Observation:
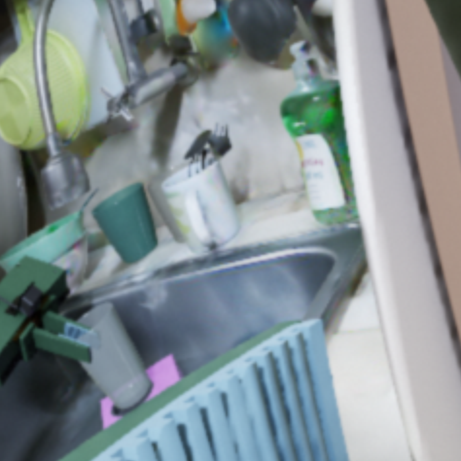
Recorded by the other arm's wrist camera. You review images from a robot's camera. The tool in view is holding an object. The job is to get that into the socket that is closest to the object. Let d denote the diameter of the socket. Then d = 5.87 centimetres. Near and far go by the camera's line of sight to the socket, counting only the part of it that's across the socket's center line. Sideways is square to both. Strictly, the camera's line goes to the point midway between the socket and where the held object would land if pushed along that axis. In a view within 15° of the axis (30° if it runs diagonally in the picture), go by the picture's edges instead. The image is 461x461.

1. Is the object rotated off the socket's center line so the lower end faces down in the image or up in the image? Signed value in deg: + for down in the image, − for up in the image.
-2
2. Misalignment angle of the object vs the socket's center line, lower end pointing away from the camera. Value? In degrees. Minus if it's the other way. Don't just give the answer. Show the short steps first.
If it were straight, the object would be seen about 65° from end-on
It's seen about 66° from end-on
Its back end leans 66 - 65 = 1° away from the camera, so its lower end points toward the camera
So: -1
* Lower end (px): [134, 394]
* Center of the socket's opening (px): [132, 397]
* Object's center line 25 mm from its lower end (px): [123, 378]
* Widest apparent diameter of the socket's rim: 47 px
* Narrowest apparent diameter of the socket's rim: 20 px
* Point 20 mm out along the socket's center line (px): [124, 385]
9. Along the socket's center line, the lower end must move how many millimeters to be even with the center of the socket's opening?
Unclear from this far: probably 0 to 31 mm. A closer look would settle it.
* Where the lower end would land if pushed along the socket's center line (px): [135, 396]
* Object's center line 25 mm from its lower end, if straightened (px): [124, 378]
